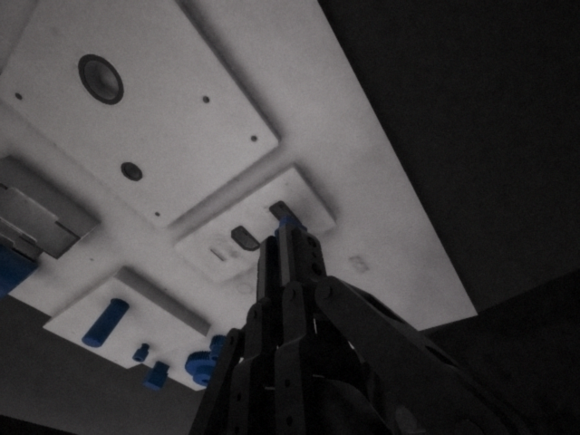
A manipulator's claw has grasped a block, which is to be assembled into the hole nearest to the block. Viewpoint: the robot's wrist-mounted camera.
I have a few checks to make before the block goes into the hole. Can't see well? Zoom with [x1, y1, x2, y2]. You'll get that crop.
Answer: [240, 160, 340, 260]
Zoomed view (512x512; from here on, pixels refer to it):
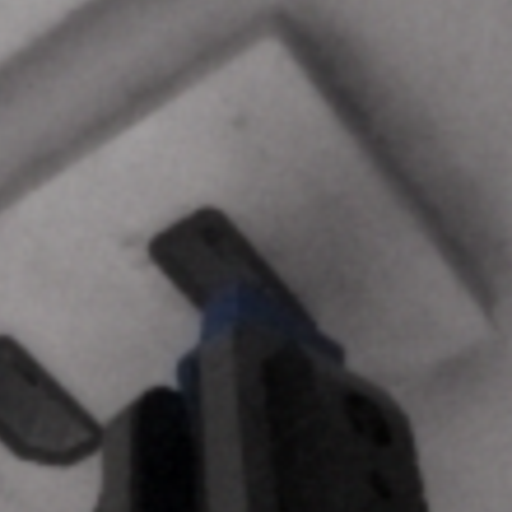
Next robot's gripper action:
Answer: Swing the block's tail end 7° toward the viewer, pivoting on its leading end. Turn it 12° clockwise, as seen from its tail end. Shift the block 6.0 mm to the left and 0.7 mm away from the viewer. Then slide it straight in.
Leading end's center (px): (276, 325)
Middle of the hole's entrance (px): (233, 289)
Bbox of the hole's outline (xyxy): [163, 221, 301, 352]
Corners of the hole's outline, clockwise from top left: (163, 249), (210, 221), (301, 327), (254, 352)
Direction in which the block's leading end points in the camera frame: [0.06, -0.66, 0.75]
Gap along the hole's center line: 7.8 mm
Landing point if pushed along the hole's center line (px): (279, 290)
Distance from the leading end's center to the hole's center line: 6.0 mm
